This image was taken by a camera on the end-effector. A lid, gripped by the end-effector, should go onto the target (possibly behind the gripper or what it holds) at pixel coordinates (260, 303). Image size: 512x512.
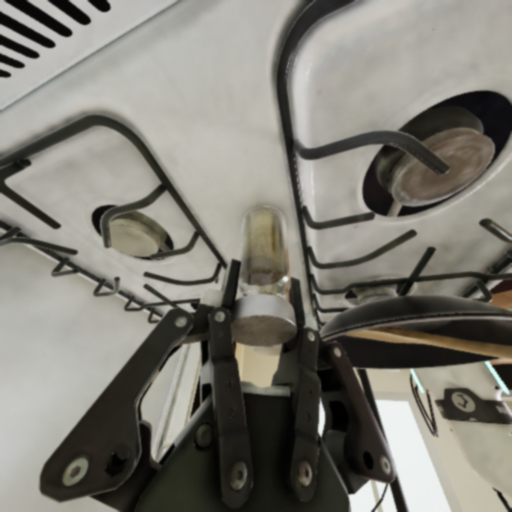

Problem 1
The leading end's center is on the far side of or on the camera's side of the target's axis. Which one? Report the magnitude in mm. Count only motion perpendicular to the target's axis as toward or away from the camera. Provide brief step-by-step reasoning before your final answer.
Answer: Leading end at (260, 312), target at (260, 303)
Gap along the axis ≈ 5.6 mm
Pushed straight on, it lands at (260, 305)
Its miss has a component of 1.2 px away from the camera
Scale that way ≈ 0.64 px/mm
Offset = 1.2 / 0.64 = 1.9 mm
=> Far side, 1.9 mm
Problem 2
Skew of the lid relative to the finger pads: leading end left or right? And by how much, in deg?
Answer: 0°
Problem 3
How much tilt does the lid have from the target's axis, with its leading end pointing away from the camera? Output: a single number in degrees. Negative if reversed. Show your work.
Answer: Leading end at (260, 312)
10 mm back along its center line: (260, 327)
If it were straight, that would be at (259, 327)
The difference has a component of 0.6 px towards the camera
At about 0.54 px/mm, that's 0.6 / 0.54 = 1.1 mm
Its tail end leans asin(1.1 / 10) = 6° that way, so its leading end points away from the camera
=> 6
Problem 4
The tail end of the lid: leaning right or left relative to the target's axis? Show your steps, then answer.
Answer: Leading end at (260, 312)
10 mm back along its center line: (260, 327)
If it were straight, that would be at (259, 327)
The difference has a component of 0.7 px right
At about 1.57 px/mm, that's 0.7 / 1.57 = 0.4 mm
Its tail end leans asin(0.4 / 10) = 2° that way, so its leading end points left
=> Right
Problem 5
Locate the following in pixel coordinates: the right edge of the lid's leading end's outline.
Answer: (293, 313)
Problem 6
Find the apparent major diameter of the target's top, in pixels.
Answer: 56 px
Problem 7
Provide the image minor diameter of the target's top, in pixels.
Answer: 25 px
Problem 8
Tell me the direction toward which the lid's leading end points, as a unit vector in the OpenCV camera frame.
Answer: [0.01, -0.68, 0.73]
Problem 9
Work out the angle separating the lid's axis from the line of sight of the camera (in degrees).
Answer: 61°
